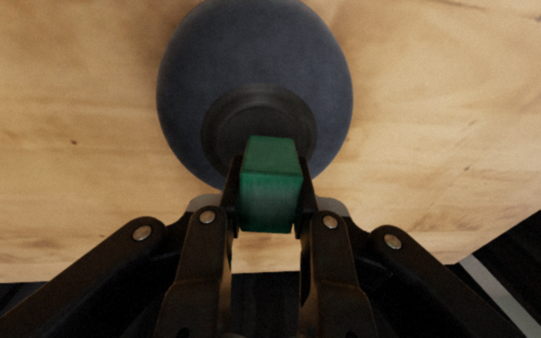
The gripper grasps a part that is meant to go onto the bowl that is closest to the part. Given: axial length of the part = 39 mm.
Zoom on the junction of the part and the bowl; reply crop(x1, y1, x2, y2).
crop(180, 40, 360, 220)
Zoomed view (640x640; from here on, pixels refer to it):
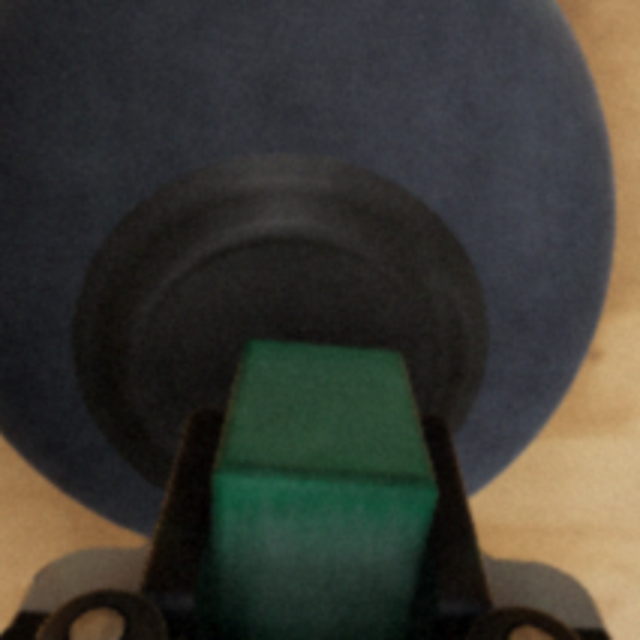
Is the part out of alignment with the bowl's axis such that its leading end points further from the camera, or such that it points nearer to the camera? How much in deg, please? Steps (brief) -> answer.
Leading end at (315, 437)
30 mm back along its center line: (314, 551)
If it were straight, that would be at (331, 565)
The difference has a component of 14.8 px nearer to the camera
At about 5.01 px/mm, that's 14.8 / 5.01 = 3.0 mm
Its back end leans asin(3.0 / 30) = 6° that way, so its leading end points further from the camera
Final answer: further, 6°
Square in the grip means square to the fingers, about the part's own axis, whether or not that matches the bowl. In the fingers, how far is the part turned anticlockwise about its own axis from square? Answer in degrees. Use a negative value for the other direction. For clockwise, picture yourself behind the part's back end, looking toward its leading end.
-2
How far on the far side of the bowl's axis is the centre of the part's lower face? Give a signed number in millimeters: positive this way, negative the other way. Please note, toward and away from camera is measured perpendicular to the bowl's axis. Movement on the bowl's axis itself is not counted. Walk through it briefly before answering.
Leading end at (315, 437), bowl at (286, 380)
Gap along the axis ≈ 16.3 mm
Pushed straight on, it lands at (308, 387)
Its miss has a component of 9.7 px further from the camera
Scale that way ≈ 4.43 px/mm
Offset = 9.7 / 4.43 = 2.2 mm
Final answer: 2.2
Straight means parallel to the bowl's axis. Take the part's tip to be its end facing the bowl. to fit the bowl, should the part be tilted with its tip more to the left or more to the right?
left
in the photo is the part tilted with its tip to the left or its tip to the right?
right
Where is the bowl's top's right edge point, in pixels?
(458, 363)
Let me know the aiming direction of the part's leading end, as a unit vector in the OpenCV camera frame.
[-0.01, -0.54, 0.84]
